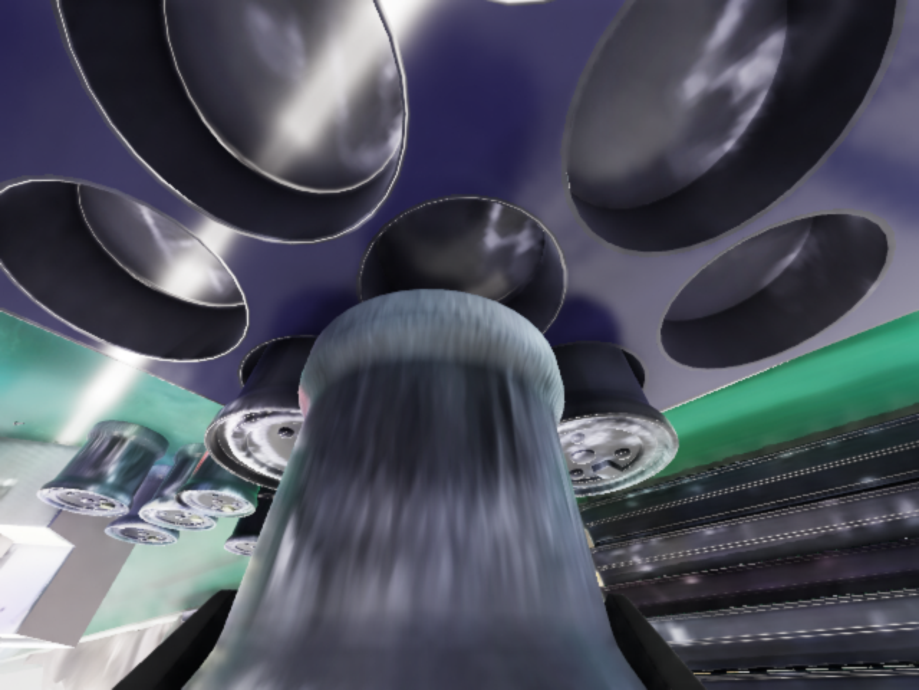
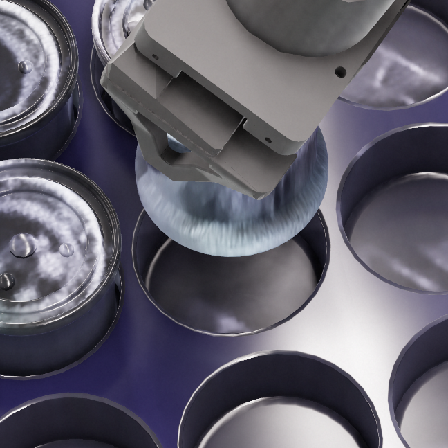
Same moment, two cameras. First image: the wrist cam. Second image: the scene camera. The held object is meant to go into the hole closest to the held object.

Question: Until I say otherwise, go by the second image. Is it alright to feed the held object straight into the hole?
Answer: Not yet. Shift the held object 0.14 cm left and 0.91 cm towards the camera. Then slide it straight in.
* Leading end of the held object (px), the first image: [435, 384]
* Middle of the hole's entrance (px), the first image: [461, 298]
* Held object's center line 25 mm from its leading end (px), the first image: [431, 465]
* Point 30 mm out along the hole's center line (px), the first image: [463, 358]
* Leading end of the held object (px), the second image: [232, 175]
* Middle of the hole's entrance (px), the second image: [231, 248]
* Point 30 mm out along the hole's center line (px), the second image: [230, 207]
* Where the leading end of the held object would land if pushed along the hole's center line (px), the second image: [234, 227]
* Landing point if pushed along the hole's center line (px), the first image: [439, 305]
